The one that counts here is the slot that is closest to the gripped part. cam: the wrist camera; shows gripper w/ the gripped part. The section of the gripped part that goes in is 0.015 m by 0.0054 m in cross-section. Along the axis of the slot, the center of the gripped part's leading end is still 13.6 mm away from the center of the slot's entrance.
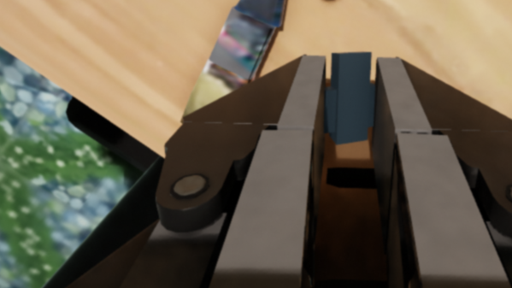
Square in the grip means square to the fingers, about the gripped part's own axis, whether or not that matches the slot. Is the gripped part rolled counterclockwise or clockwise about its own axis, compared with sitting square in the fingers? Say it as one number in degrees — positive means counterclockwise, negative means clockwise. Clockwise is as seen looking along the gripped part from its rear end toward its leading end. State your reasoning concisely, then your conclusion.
Across its leading end, its midline runs from (332, 141) to (362, 136)
Square in the fingers, that would run from (331, 138) to (364, 139)
So it's rolled about 24° counterclockwise
=> 24
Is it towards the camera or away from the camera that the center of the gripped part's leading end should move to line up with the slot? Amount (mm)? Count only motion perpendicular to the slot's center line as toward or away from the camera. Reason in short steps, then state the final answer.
Leading end at (348, 138), slot at (359, 177)
Gap along the axis ≈ 13.6 mm
Pushed straight in, it lands at (347, 181)
Its miss has a component of 4.2 px towards the camera
Scale that way ≈ 2.21 px/mm
Offset = 4.2 / 2.21 = 1.9 mm
=> 1.9 mm away
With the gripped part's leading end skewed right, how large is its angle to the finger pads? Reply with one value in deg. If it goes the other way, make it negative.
0
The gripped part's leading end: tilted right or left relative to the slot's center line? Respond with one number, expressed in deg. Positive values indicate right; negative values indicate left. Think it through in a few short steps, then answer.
Leading end at (348, 138)
20 mm back along its center line: (350, 66)
If it were straight, that would be at (349, 69)
The difference has a component of 0.3 px right
At about 3.89 px/mm, that's 0.3 / 3.89 = 0.1 mm
Its rear end leans asin(0.1 / 20) = 0° that way
=> 0
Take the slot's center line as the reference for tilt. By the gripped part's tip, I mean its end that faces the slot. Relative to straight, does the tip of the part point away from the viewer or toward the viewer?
toward
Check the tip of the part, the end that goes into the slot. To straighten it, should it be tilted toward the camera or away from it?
Away from it
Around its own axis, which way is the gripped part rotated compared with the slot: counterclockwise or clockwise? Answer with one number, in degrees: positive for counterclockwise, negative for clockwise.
25
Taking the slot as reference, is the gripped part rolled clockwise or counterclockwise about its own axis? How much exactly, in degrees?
25 degrees counterclockwise
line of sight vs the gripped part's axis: 67 degrees
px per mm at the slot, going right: 3.5
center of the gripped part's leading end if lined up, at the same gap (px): (361, 135)
